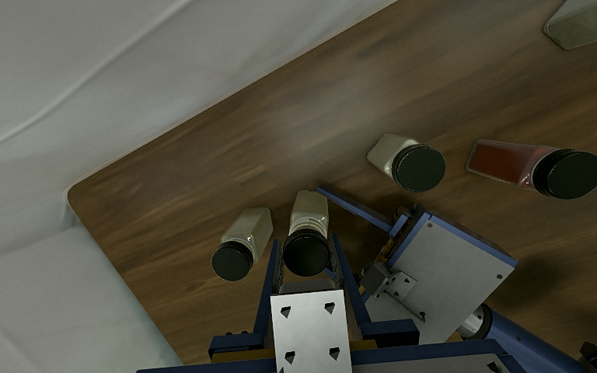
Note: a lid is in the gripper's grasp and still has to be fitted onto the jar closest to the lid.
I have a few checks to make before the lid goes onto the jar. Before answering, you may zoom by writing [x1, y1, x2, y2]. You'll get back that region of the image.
[270, 200, 370, 300]
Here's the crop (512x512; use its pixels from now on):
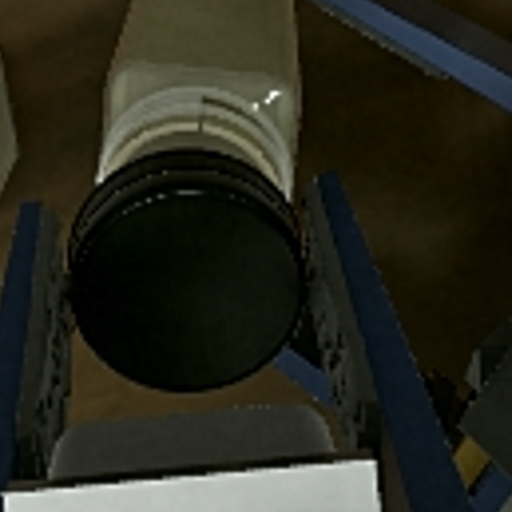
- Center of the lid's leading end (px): (185, 253)
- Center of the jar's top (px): (191, 206)
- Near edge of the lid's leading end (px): (197, 146)
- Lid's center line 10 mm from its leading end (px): (188, 285)
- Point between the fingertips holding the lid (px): (185, 255)
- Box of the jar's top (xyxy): [99, 121, 285, 288]
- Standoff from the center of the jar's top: 17.5 mm
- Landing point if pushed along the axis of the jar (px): (191, 203)
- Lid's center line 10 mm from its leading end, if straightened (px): (181, 285)
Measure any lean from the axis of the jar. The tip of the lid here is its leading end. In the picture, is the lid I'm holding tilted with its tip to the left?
Yes
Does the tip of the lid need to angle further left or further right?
Further right
